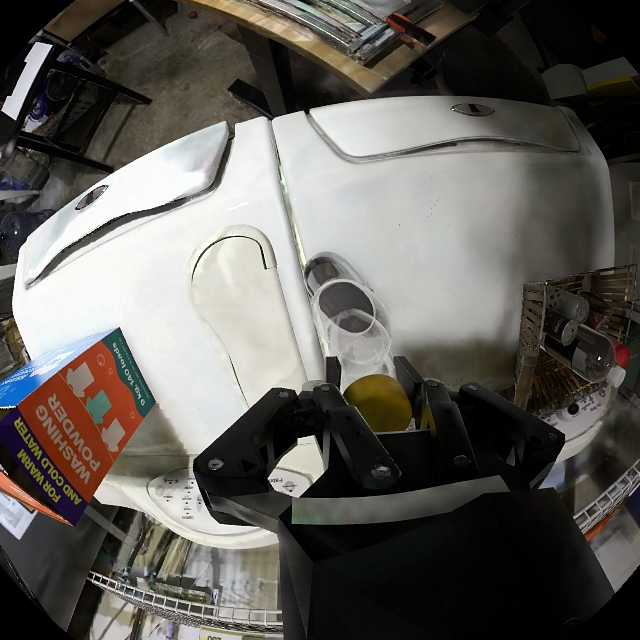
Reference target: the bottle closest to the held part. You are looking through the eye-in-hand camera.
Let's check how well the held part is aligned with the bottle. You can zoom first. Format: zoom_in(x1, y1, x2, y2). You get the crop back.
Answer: zoom_in(320, 330, 450, 460)
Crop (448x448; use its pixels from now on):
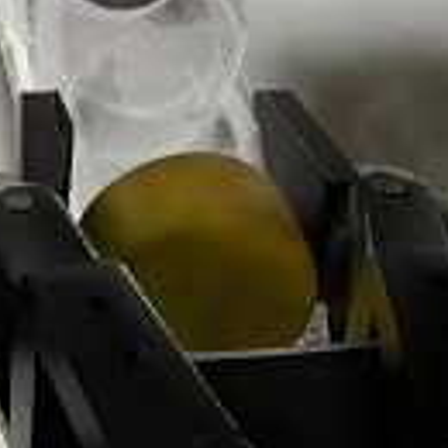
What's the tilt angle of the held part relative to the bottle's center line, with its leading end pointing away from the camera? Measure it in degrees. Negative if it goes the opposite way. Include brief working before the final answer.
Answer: Leading end at (182, 248)
10 mm back along its center line: (194, 287)
If it were straight, that would be at (194, 289)
The difference has a component of 1.7 px toward the camera
At about 5.06 px/mm, that's 1.7 / 5.06 = 0.3 mm
Its rear end leans asin(0.3 / 10) = 2° that way, so its leading end points away from the camera
Final answer: 2
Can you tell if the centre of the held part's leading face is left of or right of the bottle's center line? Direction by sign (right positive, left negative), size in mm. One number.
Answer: -2.5
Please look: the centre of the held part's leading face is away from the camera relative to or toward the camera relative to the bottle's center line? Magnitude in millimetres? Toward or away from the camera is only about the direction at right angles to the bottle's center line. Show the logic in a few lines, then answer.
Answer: Leading end at (182, 248), bottle at (177, 181)
Gap along the axis ≈ 5.2 mm
Pushed straight on, it lands at (175, 228)
Its miss has a component of 44.3 px away from the camera
Scale that way ≈ 5.11 px/mm
Offset = 44.3 / 5.11 = 8.7 mm
Final answer: 8.7 mm away
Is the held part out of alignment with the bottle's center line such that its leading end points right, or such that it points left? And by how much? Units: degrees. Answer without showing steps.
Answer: 1 deg left
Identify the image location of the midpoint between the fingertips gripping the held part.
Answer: (154, 137)
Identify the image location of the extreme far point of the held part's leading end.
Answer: (207, 327)
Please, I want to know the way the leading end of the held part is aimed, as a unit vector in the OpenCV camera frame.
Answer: [-0.02, -0.32, 0.95]
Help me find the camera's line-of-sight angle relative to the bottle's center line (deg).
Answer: 35
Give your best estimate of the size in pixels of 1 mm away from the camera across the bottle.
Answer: 5.3
